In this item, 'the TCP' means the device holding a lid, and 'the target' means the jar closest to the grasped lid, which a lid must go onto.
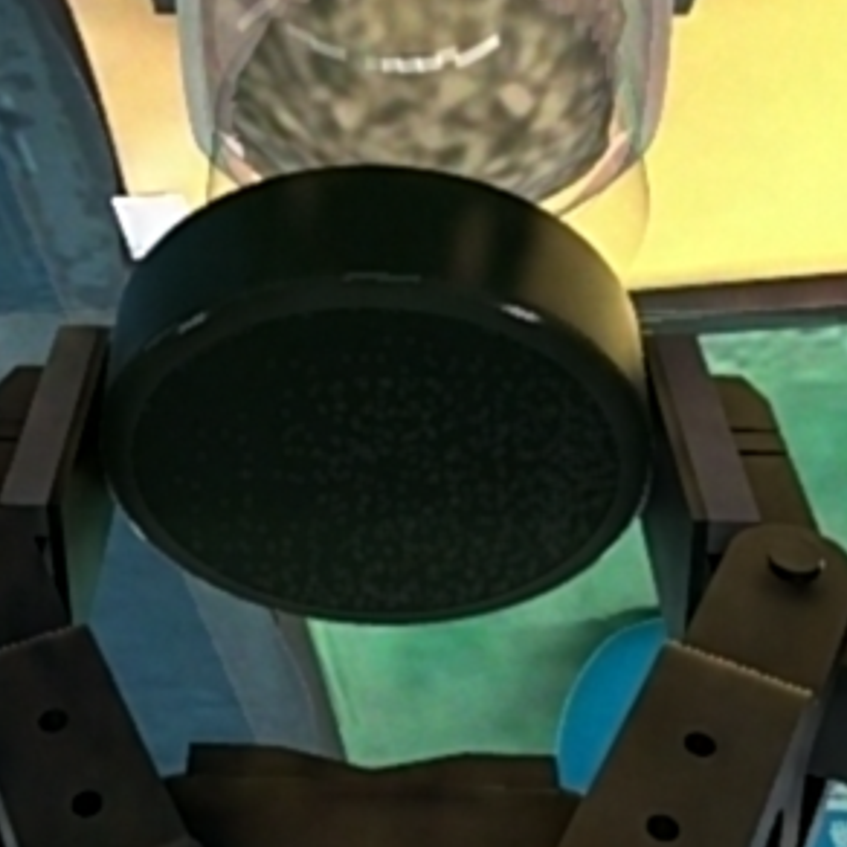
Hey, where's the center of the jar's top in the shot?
(422, 160)
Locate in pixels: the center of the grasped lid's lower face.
(372, 352)
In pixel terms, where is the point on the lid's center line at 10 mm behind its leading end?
(372, 417)
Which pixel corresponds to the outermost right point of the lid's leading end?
(637, 355)
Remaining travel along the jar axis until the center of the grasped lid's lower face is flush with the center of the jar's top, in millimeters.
34 mm
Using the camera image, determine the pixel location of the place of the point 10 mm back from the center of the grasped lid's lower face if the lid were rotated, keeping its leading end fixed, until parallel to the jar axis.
(372, 419)
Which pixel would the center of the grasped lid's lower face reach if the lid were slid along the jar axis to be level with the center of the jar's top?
(373, 162)
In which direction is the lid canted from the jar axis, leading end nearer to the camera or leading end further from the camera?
further
